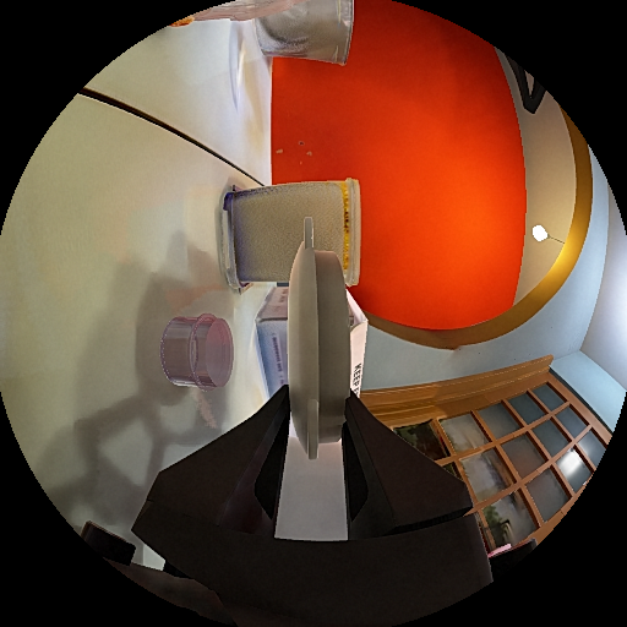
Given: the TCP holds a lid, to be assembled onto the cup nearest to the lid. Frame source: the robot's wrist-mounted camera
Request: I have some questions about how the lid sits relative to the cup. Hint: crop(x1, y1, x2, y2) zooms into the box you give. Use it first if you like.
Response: crop(120, 190, 410, 480)
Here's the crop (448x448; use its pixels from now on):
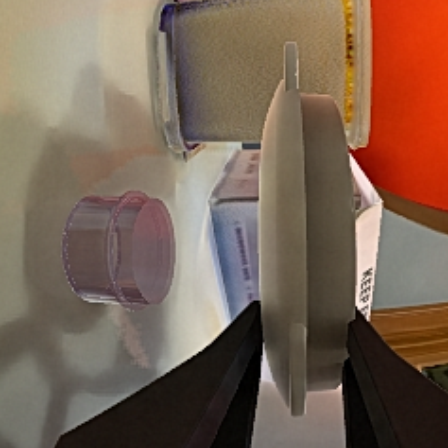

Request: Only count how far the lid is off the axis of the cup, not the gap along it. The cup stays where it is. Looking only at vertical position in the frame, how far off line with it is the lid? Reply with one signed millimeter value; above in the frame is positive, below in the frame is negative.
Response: +4 mm

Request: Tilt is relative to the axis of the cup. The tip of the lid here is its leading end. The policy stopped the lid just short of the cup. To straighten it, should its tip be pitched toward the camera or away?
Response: Its tip should be pitched away from the camera.

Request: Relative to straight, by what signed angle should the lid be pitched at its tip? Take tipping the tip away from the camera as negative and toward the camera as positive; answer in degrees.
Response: -3°

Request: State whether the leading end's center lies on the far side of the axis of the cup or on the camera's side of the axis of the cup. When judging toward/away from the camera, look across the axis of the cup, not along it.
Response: far side

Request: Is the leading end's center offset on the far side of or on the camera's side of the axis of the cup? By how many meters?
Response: 0.027 m to the far side

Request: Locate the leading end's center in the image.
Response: [266, 243]

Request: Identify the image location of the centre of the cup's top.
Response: [156, 251]

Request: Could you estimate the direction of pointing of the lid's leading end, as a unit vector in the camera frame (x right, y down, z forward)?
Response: [-1.00, 0.01, -0.05]

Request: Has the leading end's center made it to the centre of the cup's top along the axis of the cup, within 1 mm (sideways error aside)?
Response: no

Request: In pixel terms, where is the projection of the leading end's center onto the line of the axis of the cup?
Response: [258, 252]

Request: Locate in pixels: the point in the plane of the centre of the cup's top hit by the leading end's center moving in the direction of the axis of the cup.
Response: [181, 243]

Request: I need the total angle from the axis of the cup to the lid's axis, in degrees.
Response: 3
